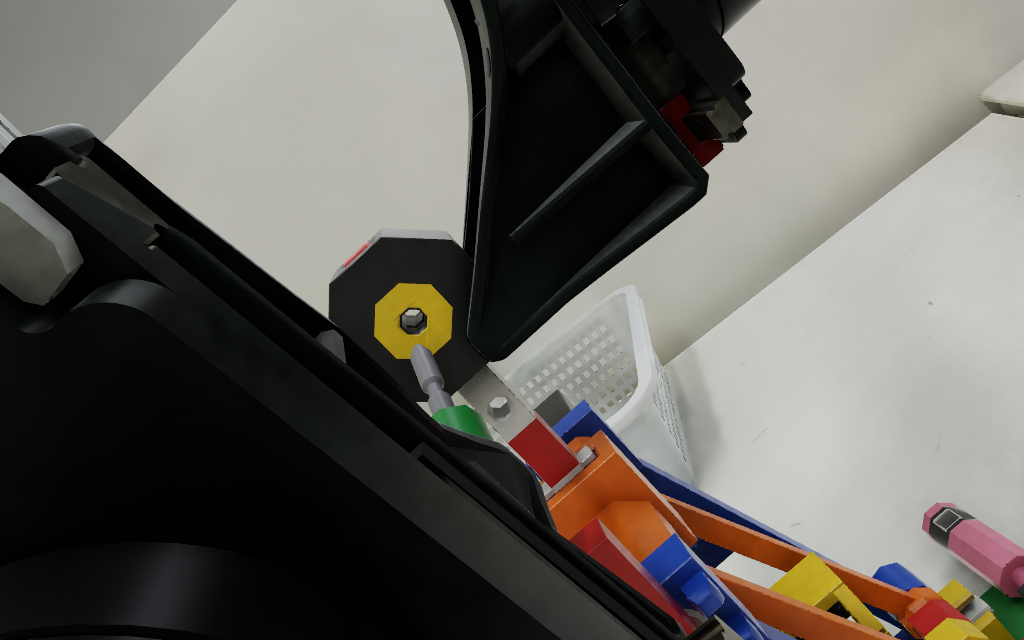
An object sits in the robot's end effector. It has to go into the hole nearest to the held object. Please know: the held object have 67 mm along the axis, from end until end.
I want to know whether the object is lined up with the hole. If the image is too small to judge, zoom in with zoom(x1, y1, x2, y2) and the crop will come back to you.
zoom(360, 310, 490, 440)
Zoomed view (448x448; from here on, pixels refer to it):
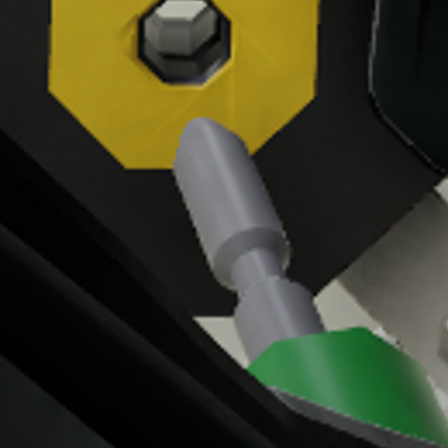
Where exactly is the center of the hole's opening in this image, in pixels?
(184, 39)
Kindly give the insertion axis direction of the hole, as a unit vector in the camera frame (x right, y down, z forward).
[-0.14, -0.19, 0.97]
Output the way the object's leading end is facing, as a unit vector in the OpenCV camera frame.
[-0.33, -0.56, 0.76]
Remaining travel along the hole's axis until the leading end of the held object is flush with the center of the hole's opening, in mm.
Unclear when looking along the axis: probably 12 to 38 mm. A side view would help.
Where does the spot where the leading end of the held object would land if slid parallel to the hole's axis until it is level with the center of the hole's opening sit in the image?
(192, 87)
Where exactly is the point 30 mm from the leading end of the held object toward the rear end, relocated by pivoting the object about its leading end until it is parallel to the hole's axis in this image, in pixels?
(212, 228)
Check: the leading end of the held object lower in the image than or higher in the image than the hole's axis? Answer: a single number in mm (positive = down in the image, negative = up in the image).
4.1
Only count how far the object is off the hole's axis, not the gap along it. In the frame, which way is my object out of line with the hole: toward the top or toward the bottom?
bottom
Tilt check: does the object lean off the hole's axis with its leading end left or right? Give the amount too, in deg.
Left, 12°
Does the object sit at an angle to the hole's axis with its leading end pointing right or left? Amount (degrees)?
Left, 12°
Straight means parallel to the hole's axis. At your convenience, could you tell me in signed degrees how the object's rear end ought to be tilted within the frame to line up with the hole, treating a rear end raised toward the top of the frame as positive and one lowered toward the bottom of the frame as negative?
+24°
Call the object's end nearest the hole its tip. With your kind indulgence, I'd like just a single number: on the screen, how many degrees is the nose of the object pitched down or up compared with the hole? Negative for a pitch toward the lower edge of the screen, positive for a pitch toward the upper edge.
+24°
